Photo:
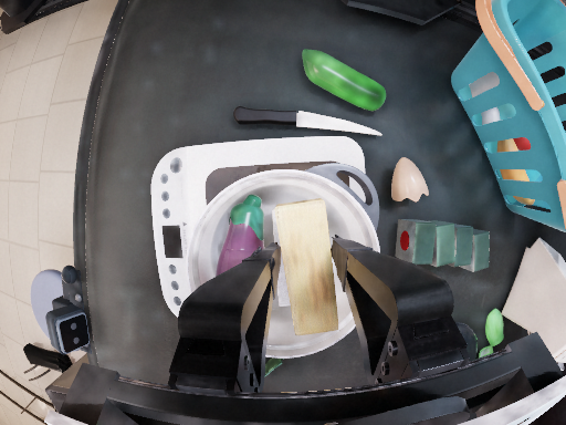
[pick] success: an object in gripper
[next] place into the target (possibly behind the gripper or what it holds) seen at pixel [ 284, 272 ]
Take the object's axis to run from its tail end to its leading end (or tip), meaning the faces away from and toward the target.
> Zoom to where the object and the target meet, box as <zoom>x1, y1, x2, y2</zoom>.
<zoom>160, 75, 510, 425</zoom>
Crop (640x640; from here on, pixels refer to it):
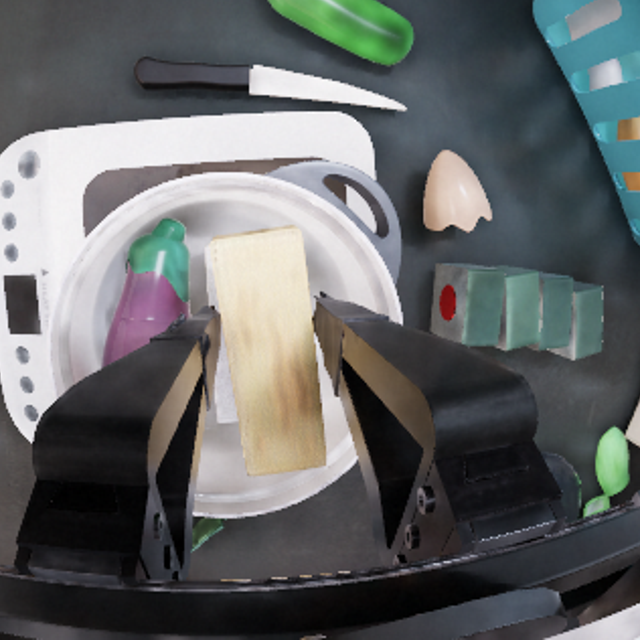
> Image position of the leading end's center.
[271, 352]
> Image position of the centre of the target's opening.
[228, 360]
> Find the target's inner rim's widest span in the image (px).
347 px
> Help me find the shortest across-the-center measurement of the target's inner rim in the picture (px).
333 px
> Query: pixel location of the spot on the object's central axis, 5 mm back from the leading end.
[272, 358]
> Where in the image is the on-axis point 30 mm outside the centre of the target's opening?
[232, 391]
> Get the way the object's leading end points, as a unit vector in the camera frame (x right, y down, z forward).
[0.04, -0.15, 0.99]
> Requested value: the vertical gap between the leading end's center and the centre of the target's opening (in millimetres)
5.1 mm
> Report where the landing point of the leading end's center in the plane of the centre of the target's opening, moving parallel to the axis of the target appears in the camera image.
[269, 348]
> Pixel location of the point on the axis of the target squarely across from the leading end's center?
[228, 364]
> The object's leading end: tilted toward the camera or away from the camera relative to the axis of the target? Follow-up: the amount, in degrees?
toward, 4°
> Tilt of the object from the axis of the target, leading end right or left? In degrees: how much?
right, 5°
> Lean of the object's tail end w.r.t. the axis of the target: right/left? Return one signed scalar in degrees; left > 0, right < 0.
5
